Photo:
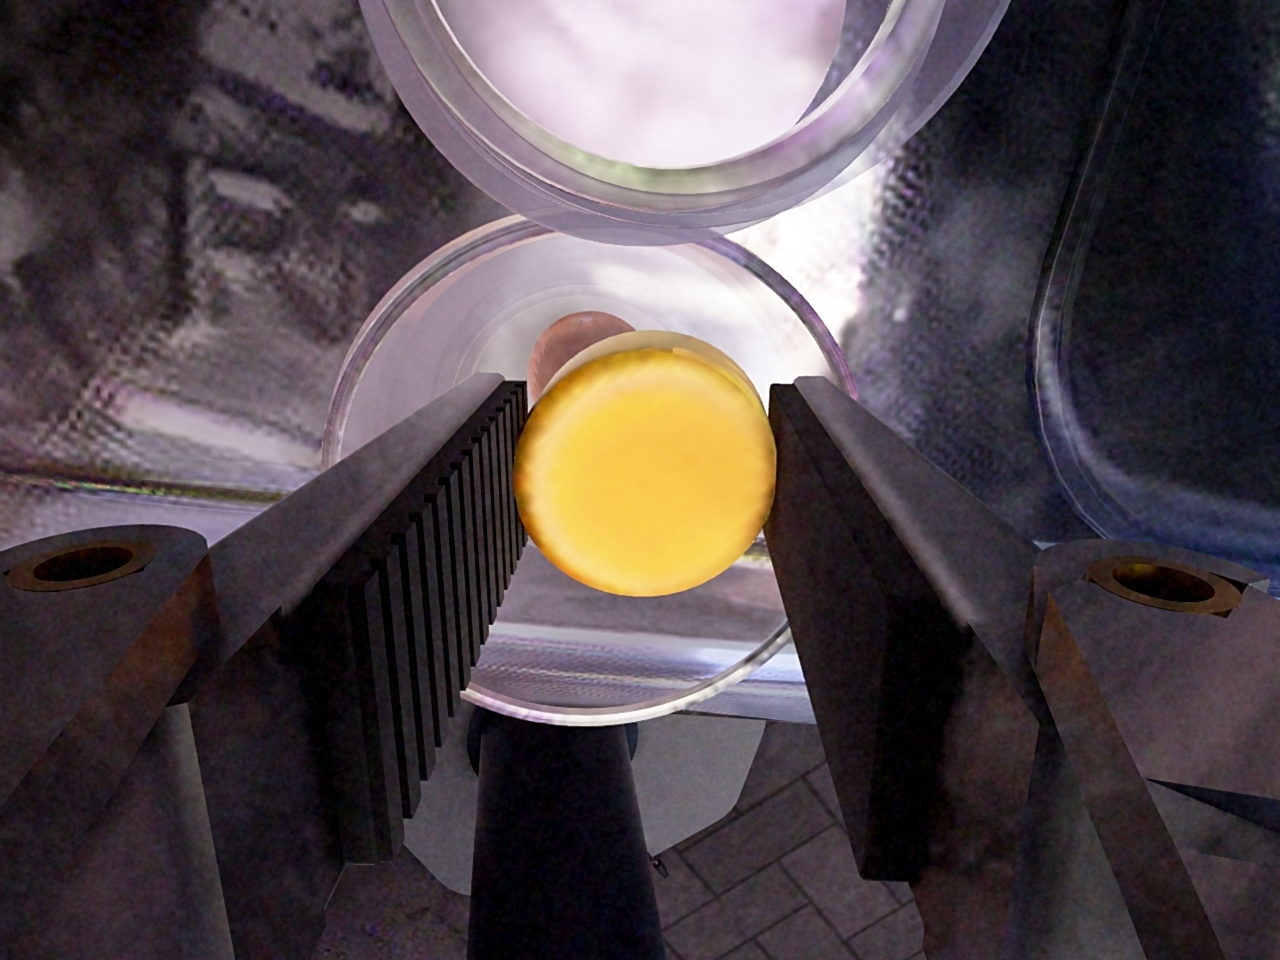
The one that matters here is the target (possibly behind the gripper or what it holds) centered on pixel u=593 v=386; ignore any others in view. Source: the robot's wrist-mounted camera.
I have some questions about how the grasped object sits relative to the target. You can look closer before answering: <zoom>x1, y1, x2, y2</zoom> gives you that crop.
<zoom>470, 250, 860, 640</zoom>
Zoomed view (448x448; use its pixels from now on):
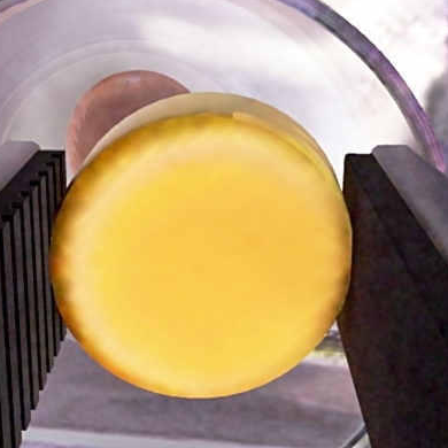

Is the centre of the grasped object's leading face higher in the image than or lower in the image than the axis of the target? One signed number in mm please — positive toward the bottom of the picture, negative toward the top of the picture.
-2.8

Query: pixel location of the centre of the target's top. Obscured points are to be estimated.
(141, 156)

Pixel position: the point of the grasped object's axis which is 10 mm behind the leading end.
(203, 255)

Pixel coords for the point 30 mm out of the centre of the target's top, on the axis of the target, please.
(160, 210)

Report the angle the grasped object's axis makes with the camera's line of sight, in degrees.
18°

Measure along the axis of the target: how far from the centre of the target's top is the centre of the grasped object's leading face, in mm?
Unclear from nearly end-on: roughly 40 to 57 mm. A side view would settle it.

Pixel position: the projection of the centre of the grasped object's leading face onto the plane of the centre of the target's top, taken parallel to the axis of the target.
(163, 138)

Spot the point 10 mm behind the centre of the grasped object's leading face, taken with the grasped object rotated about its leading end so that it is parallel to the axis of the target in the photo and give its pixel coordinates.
(216, 255)
